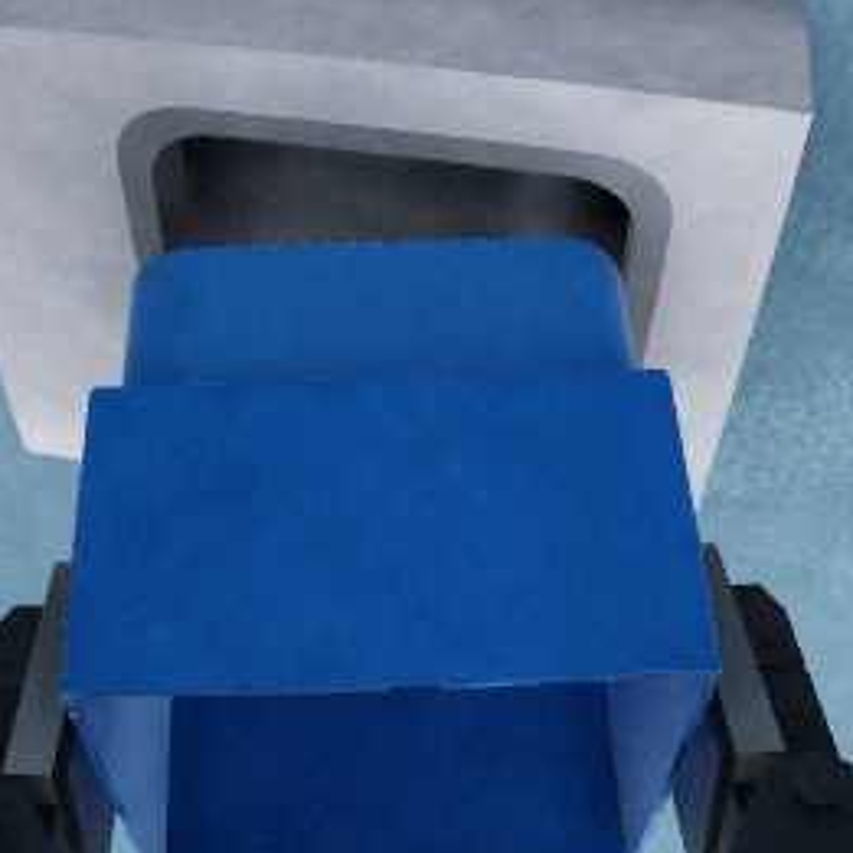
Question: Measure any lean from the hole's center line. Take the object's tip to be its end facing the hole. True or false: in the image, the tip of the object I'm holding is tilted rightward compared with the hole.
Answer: False
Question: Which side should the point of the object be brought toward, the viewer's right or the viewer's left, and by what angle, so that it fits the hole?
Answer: The viewer's right, 11°
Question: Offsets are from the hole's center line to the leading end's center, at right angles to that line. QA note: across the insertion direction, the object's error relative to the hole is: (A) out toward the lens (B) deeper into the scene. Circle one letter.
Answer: B
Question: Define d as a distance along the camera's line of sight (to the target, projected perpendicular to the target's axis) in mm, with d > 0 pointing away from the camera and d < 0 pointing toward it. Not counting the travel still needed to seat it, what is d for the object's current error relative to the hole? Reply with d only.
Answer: 2.8
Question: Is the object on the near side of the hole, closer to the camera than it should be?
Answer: No
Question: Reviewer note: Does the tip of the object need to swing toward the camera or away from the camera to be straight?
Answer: The tip needs to swing 2° toward the camera.
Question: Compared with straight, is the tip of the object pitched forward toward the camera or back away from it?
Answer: The tip is pitched back away from the camera.
